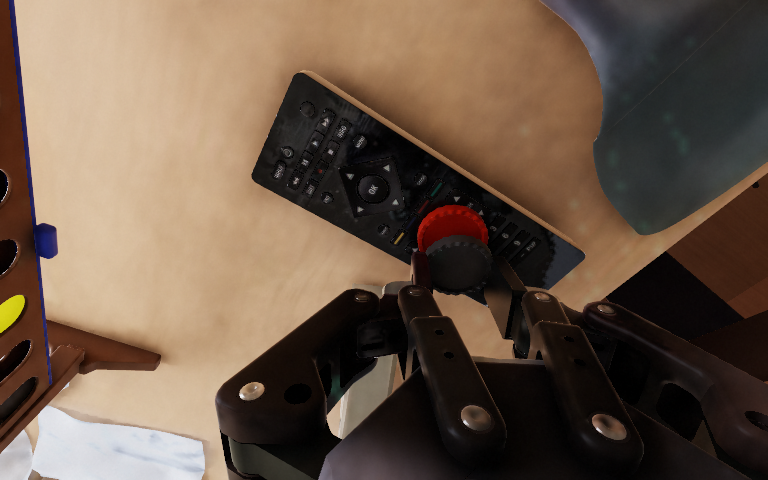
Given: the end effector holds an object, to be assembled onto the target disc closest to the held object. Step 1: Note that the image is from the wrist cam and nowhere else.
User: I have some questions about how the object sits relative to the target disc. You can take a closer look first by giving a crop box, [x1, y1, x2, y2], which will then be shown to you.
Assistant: [370, 190, 510, 330]
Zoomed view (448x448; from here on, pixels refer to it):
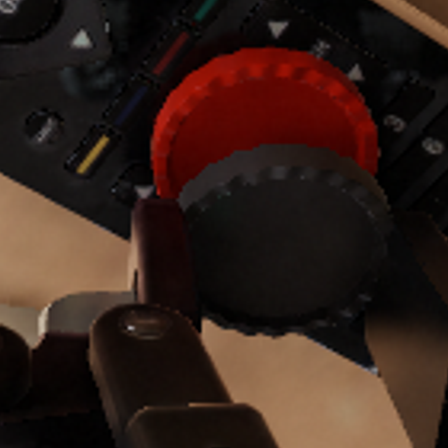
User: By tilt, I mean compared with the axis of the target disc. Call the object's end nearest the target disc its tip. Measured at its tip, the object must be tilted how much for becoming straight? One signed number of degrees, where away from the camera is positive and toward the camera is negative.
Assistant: +5°
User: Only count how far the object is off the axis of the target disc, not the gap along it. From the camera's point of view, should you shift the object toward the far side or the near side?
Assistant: The near side
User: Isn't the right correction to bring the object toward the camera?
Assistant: Yes
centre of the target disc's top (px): (265, 165)
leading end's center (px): (276, 230)
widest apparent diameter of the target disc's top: 228 px
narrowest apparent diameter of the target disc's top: 187 px
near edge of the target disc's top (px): (243, 67)
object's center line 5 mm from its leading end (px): (279, 252)
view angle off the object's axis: 41 degrees
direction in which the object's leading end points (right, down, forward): [0.05, -0.60, 0.80]
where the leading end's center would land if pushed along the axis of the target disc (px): (272, 215)
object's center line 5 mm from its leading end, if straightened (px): (280, 250)
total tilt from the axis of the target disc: 5 degrees
